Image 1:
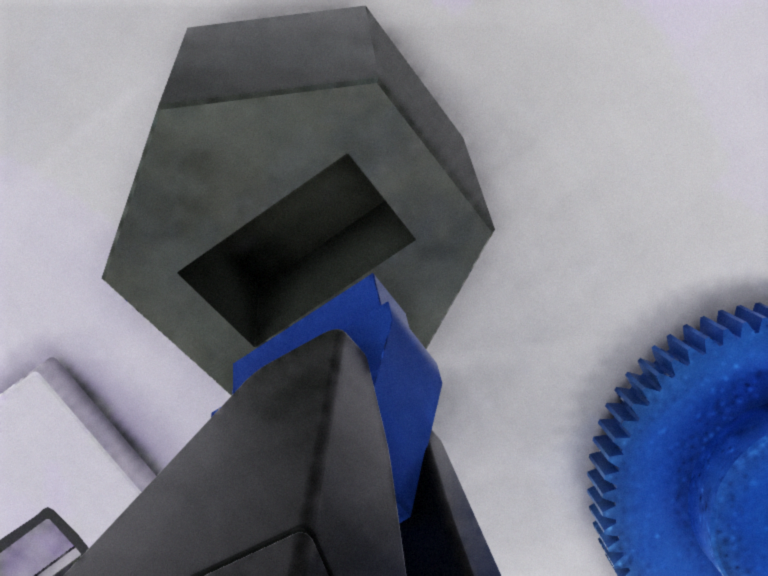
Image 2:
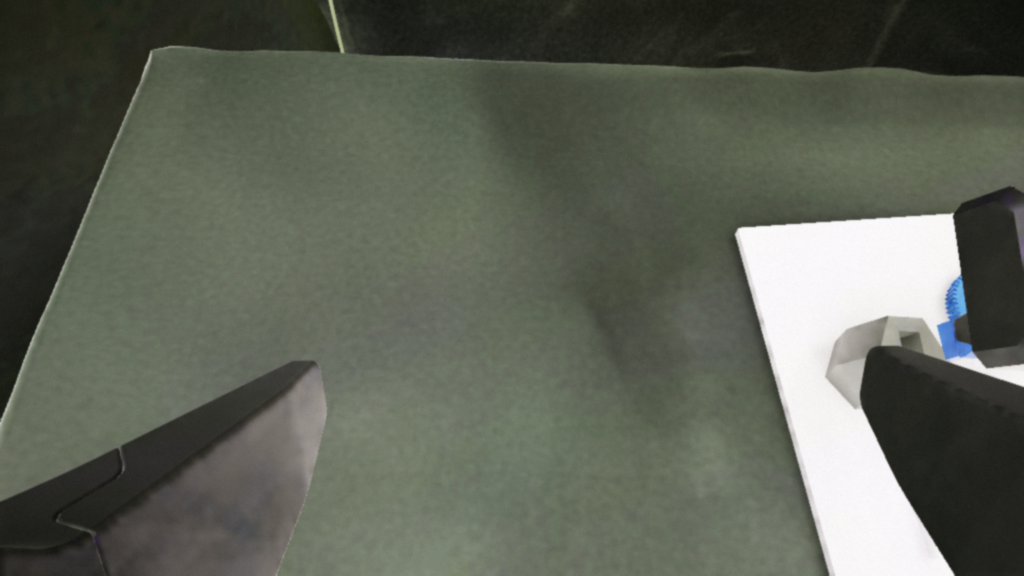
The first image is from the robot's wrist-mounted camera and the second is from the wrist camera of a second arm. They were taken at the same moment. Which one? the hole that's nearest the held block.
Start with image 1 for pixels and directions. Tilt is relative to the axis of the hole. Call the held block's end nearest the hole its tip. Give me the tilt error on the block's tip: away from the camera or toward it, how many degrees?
Away from the camera, 1.8°
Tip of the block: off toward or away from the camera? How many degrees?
Away, 1.8°
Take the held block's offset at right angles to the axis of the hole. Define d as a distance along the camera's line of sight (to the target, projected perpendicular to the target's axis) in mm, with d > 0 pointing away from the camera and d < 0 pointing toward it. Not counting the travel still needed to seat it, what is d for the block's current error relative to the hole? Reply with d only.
-1.1
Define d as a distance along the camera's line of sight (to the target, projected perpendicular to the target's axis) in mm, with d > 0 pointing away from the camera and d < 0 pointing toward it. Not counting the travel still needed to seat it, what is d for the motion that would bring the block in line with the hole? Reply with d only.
1.1
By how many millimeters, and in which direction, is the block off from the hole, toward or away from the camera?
1.1 mm toward the camera
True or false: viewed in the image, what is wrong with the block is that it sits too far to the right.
True
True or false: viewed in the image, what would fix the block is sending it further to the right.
False
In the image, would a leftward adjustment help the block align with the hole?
Yes
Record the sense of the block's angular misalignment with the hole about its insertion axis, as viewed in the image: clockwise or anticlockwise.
clockwise
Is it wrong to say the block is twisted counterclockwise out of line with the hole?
Yes
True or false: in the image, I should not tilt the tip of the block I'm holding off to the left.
True
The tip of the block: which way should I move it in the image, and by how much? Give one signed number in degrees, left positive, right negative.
-3.0°
